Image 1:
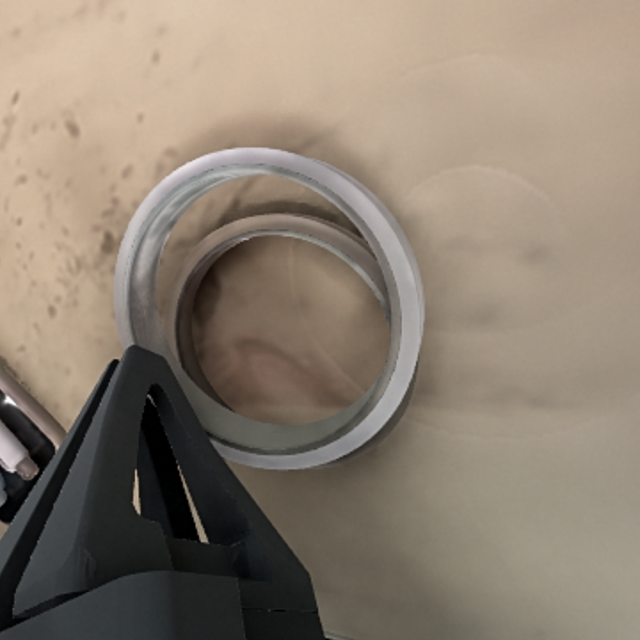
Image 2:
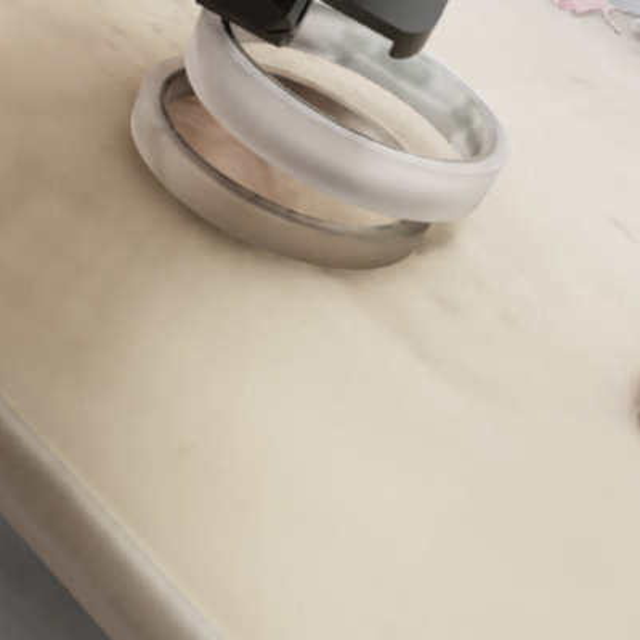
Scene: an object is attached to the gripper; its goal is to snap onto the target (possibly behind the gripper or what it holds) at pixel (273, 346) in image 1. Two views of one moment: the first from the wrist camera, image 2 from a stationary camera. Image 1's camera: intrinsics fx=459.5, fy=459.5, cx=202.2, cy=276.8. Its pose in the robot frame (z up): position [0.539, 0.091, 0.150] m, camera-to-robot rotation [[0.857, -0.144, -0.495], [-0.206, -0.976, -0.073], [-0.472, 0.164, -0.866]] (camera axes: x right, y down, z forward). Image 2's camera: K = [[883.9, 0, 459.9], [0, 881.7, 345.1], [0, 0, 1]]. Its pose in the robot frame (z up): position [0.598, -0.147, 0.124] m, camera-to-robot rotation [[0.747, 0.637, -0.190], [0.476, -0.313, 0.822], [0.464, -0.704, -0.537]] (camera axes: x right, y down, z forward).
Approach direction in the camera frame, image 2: [-0.46, 0.70, 0.54]
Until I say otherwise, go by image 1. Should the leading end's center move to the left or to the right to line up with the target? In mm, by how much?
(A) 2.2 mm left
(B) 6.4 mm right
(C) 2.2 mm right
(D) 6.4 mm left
C
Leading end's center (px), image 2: (344, 121)
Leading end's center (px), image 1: (262, 303)
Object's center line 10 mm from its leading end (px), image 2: (358, 91)
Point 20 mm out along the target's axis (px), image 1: (250, 366)
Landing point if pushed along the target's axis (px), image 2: (336, 137)
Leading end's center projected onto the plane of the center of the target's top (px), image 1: (268, 299)
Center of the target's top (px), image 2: (299, 141)
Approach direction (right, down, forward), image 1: [0.47, -0.16, 0.87]
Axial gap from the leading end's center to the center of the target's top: 5.8 mm
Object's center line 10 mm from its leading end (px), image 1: (249, 310)
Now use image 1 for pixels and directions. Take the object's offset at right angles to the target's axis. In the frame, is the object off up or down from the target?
up
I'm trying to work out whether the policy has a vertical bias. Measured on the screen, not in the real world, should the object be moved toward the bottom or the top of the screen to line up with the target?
Bottom
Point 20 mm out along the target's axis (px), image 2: (326, 79)
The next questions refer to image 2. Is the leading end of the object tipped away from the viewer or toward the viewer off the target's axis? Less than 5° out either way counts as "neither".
neither
